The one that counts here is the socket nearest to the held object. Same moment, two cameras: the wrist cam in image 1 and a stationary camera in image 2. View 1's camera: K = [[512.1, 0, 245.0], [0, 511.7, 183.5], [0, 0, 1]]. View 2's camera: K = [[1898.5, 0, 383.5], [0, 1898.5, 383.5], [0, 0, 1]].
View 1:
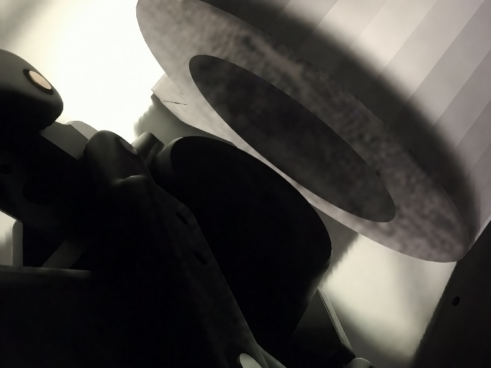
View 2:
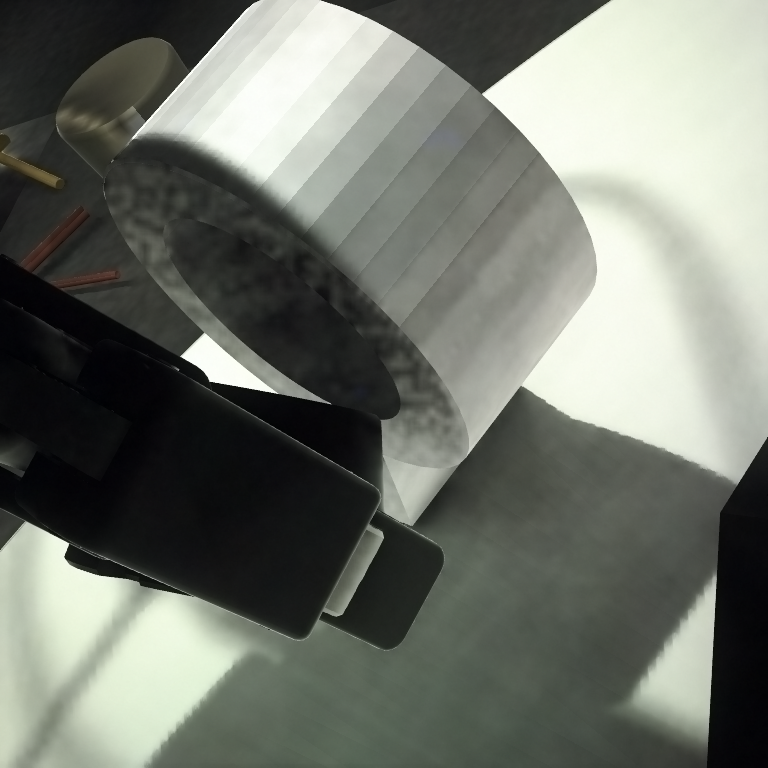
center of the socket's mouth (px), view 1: [287, 144]
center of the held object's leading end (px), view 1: [254, 196]
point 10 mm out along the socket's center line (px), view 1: [260, 178]
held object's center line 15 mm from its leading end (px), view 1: [221, 240]
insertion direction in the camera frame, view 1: [0.62, -0.78, 0.14]
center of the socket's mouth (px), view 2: [280, 322]
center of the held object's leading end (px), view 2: [261, 394]
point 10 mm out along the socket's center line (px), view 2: [248, 360]
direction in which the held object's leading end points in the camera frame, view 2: [0.18, -0.98, 0.05]
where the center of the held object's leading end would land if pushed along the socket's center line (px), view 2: [303, 342]
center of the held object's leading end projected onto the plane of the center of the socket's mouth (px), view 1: [288, 153]

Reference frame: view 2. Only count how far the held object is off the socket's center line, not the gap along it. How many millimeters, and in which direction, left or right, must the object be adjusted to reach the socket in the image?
6.0 mm, left

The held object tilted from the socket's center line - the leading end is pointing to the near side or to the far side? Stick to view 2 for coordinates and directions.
near side

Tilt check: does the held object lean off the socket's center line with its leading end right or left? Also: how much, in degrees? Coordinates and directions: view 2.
left, 29 degrees

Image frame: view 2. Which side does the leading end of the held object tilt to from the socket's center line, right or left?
left

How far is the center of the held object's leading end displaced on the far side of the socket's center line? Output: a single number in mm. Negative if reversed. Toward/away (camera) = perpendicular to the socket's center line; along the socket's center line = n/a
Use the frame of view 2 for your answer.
0.9
